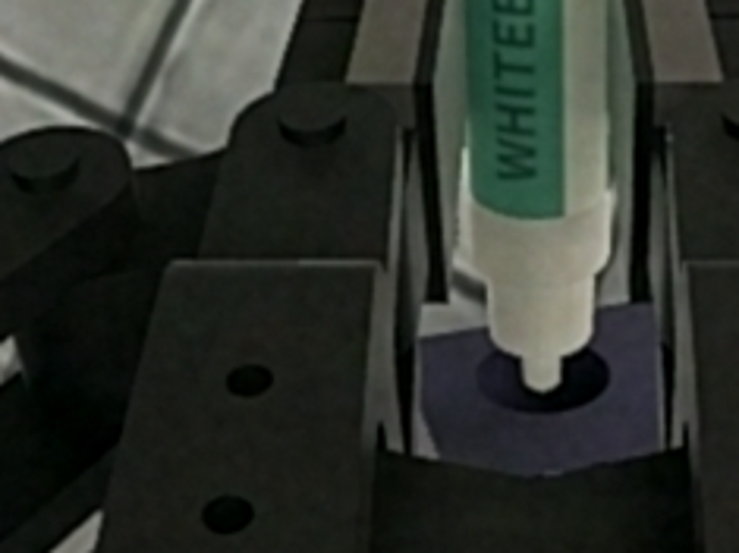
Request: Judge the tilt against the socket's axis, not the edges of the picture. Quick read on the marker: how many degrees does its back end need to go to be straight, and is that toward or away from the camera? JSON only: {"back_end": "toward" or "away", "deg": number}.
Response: {"back_end": "away", "deg": 3.0}
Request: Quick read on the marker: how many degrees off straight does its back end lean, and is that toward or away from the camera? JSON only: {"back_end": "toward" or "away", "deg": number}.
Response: {"back_end": "toward", "deg": 3.0}
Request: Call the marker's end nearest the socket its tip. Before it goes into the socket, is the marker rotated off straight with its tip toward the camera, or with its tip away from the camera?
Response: It's rotated with its tip away from the camera.
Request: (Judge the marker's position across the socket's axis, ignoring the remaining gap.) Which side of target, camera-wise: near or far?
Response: Near.
